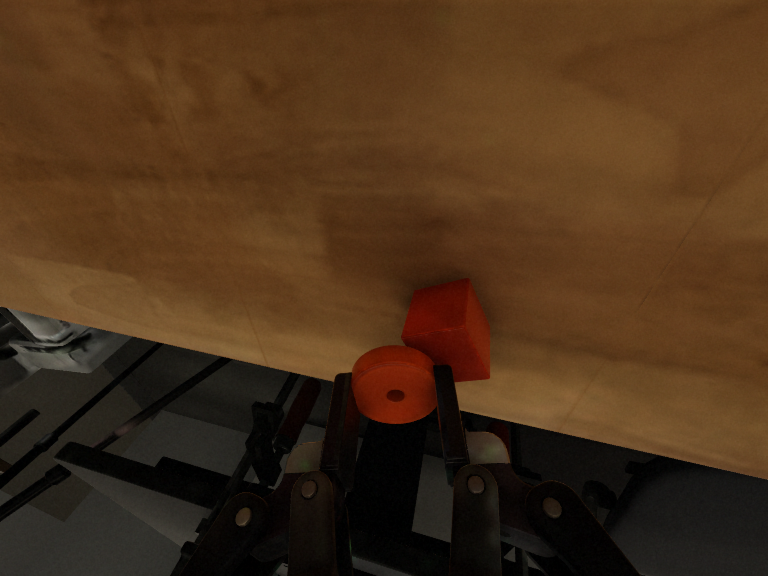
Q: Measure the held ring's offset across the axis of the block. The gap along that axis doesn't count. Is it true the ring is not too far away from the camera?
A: No

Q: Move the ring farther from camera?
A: No

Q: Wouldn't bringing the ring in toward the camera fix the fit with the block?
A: Yes

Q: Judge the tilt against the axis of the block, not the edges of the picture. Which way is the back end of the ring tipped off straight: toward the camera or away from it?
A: The back end is tipped toward the camera.

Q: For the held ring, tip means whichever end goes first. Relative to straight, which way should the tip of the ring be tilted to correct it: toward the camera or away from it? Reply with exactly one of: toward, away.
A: toward

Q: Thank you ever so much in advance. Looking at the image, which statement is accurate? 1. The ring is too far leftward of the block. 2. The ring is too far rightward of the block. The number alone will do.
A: 1

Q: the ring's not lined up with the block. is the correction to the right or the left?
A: to the right

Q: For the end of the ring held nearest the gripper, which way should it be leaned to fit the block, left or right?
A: left

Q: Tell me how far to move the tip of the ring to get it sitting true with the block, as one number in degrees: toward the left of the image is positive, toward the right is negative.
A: -12°

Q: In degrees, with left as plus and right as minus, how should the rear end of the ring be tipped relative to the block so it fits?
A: +12°
